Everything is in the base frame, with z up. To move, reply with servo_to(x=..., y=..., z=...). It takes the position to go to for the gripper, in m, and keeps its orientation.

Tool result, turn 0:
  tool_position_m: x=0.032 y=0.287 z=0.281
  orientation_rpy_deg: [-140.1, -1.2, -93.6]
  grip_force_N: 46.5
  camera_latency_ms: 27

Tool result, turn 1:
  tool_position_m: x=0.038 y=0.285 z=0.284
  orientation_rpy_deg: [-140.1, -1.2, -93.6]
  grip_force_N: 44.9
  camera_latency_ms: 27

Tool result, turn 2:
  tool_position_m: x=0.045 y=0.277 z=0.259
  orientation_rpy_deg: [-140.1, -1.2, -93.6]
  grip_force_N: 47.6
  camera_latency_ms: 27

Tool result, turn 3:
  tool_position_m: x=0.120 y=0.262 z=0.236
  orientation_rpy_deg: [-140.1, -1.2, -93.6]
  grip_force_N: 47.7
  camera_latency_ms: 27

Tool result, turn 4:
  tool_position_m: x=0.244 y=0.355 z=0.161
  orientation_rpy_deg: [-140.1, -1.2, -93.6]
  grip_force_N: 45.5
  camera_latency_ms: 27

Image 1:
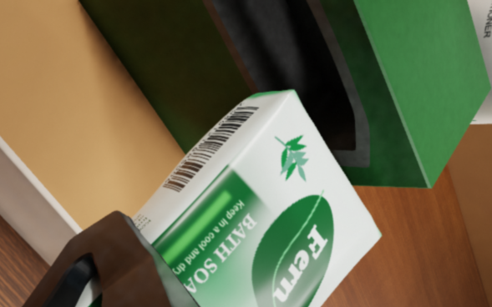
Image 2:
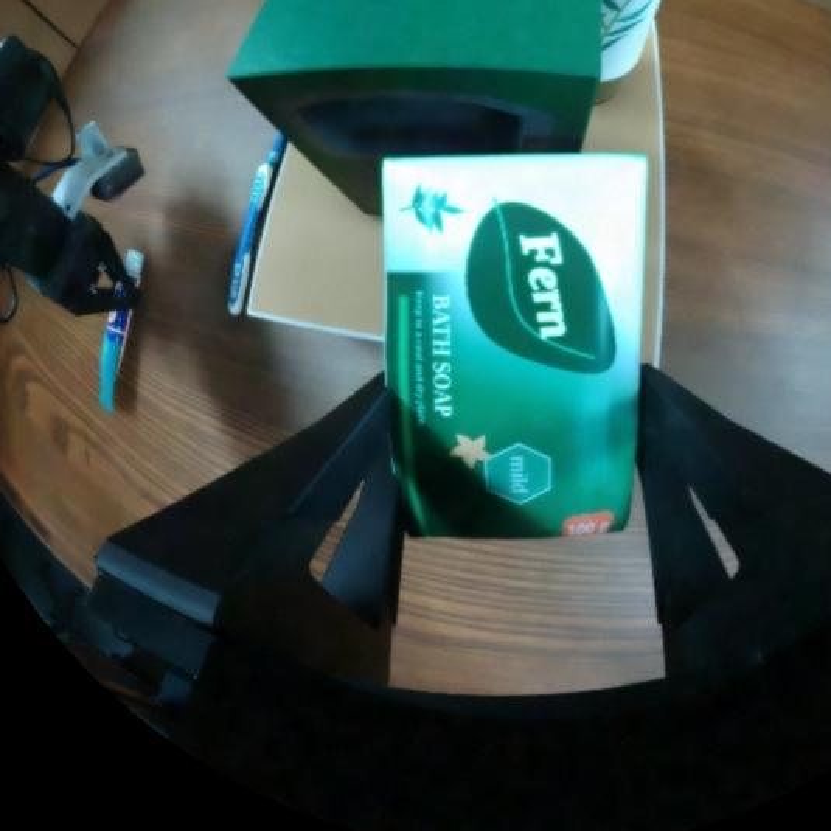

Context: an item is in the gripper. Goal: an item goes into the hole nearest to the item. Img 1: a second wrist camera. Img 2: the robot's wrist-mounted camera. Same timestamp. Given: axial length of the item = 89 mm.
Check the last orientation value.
[-140.1, -1.2, -93.6]
